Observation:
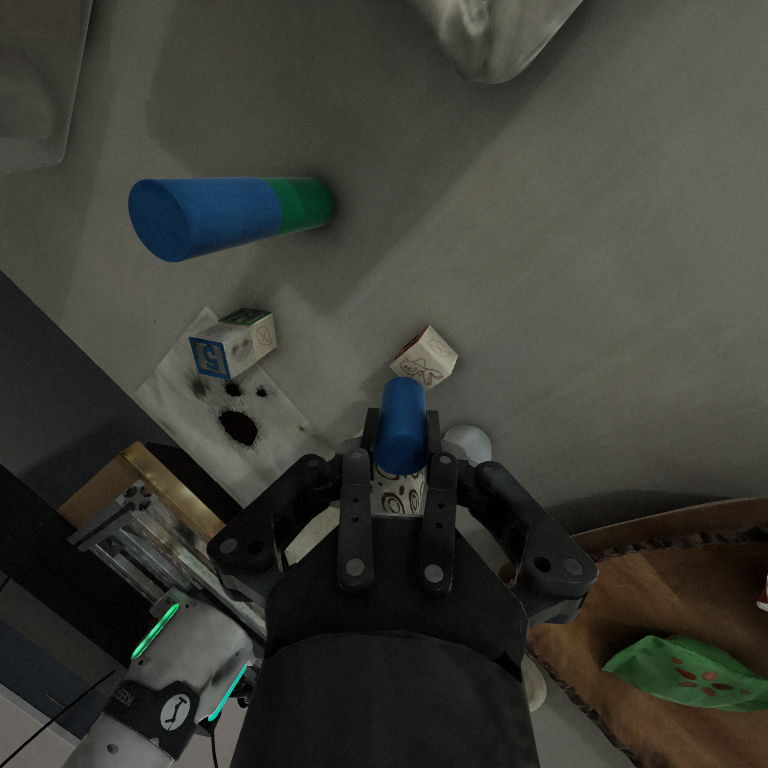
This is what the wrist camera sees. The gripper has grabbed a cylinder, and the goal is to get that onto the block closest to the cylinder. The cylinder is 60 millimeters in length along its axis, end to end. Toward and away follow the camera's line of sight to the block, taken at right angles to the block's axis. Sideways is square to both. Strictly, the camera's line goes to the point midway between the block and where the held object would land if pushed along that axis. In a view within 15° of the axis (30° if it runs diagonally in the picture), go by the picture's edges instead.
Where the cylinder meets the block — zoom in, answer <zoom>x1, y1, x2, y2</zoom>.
<zoom>280, 300, 470, 490</zoom>
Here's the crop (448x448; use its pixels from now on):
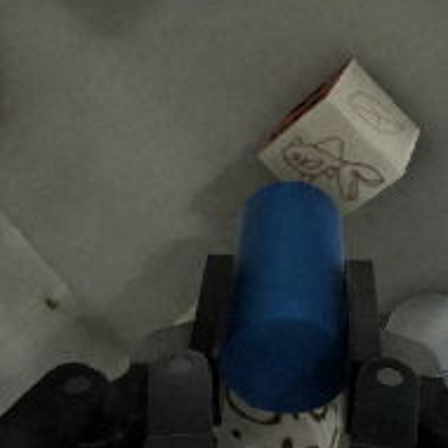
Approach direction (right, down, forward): [0.33, -0.48, 0.81]
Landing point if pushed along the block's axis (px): (297, 212)
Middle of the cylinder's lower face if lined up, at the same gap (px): (320, 177)
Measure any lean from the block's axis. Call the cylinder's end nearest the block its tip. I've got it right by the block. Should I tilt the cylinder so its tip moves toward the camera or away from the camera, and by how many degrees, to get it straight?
Tip toward the camera, 7°
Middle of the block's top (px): (326, 166)
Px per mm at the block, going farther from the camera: 3.1
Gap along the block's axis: 7 mm
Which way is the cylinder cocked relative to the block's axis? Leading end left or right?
Left
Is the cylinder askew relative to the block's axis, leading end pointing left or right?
Left
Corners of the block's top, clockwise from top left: (254, 156), (327, 95), (403, 176), (326, 230)
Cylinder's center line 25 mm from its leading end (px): (288, 275)
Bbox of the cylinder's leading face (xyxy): [239, 179, 341, 266]
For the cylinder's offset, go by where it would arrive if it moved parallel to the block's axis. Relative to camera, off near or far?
Far
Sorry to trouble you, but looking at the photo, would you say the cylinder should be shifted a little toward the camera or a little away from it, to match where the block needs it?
toward
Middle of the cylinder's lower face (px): (290, 224)
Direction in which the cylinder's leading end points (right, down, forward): [0.06, -0.51, 0.86]
